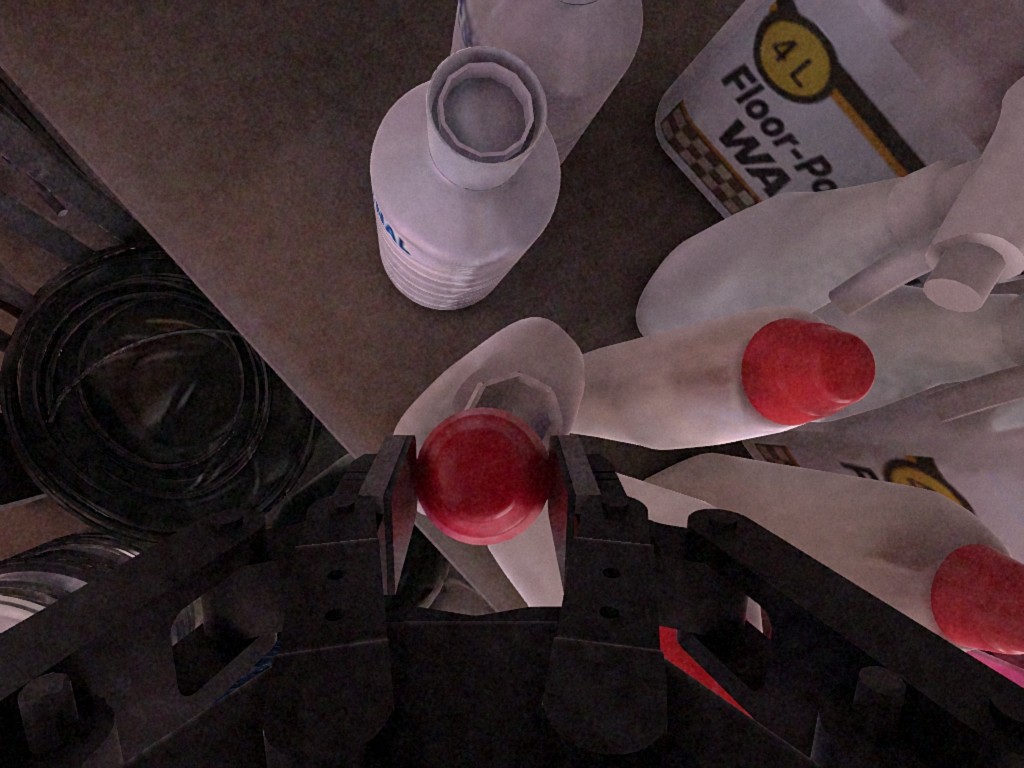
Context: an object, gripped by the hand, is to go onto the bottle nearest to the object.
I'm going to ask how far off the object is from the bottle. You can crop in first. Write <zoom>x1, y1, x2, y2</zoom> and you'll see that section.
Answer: <zoom>300, 310, 670, 680</zoom>
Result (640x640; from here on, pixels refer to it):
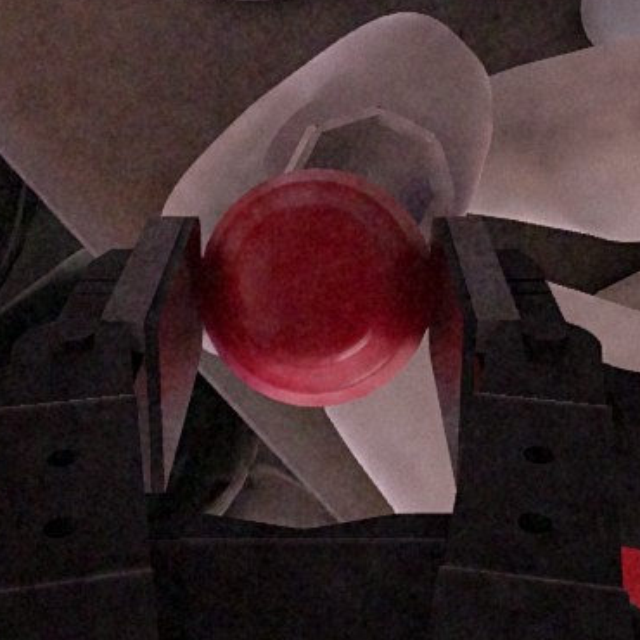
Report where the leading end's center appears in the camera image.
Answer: [316, 285]
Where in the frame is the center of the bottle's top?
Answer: [371, 192]
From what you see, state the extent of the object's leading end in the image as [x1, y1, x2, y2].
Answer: [199, 169, 433, 405]
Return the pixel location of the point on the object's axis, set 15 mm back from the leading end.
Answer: [313, 285]
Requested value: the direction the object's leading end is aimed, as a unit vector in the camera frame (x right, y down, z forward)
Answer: [-0.01, 0.14, 0.99]
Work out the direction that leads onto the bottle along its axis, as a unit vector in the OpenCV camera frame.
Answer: [-0.17, 0.02, 0.98]
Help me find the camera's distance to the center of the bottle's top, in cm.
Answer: 18.1 cm
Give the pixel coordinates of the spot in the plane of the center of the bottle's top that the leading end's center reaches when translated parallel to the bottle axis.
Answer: [306, 276]
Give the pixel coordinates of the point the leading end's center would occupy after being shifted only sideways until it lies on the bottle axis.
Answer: [387, 195]
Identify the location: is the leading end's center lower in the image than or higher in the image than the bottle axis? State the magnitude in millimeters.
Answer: 13 mm lower
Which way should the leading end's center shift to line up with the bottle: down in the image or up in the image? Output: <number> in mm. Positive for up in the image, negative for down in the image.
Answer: 13
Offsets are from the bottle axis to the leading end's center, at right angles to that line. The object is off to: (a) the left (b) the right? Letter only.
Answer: a
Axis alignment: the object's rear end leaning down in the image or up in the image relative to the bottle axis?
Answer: Up
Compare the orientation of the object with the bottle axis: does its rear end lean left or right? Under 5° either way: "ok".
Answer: Left
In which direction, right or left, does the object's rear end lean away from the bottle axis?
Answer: Left
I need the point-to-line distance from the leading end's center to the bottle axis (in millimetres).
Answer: 17
